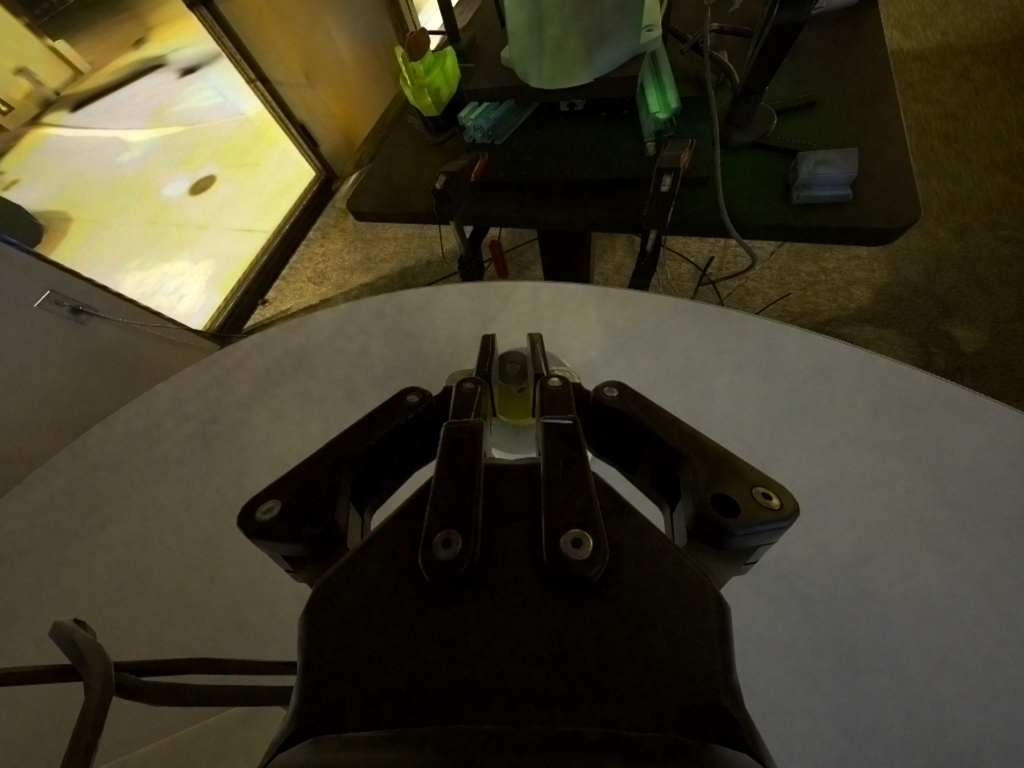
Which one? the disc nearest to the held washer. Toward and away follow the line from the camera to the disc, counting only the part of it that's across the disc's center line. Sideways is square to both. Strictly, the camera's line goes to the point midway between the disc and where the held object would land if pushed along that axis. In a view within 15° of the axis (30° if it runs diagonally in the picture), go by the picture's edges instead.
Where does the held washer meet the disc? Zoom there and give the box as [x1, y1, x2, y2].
[420, 300, 570, 450]
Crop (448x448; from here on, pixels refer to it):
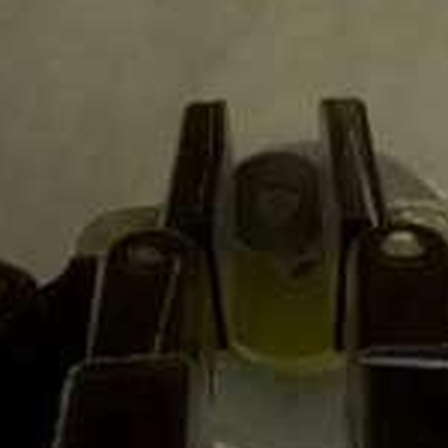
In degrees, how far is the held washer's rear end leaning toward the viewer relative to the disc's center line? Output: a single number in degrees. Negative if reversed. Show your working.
Bottom at (277, 206)
10 mm back along its center line: (276, 182)
If it were straight, that would be at (264, 179)
The difference has a component of 7.1 px toward the viewer
At about 5.41 px/mm, that's 7.1 / 5.41 = 1.3 mm
Its rear end leans asin(1.3 / 10) = 7° that way, so its bottom points away from the viewer
So: 7
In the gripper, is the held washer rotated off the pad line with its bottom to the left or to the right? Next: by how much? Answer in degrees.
Unclear from this view: probably between 20° left and 39° right. I'd look again from closer, or from another side.
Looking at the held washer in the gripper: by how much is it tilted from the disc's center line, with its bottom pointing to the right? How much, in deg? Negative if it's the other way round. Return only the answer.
-9
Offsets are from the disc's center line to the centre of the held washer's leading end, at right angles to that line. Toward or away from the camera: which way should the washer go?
Toward the camera
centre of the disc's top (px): (296, 256)
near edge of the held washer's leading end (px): (299, 255)
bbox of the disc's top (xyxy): [196, 164, 401, 357]
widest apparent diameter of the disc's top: 208 px
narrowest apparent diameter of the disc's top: 188 px
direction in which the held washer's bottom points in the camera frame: [0.02, 0.34, 0.94]
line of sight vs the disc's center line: 26°
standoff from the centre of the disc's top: 7.2 mm
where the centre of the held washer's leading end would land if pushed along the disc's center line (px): (285, 224)
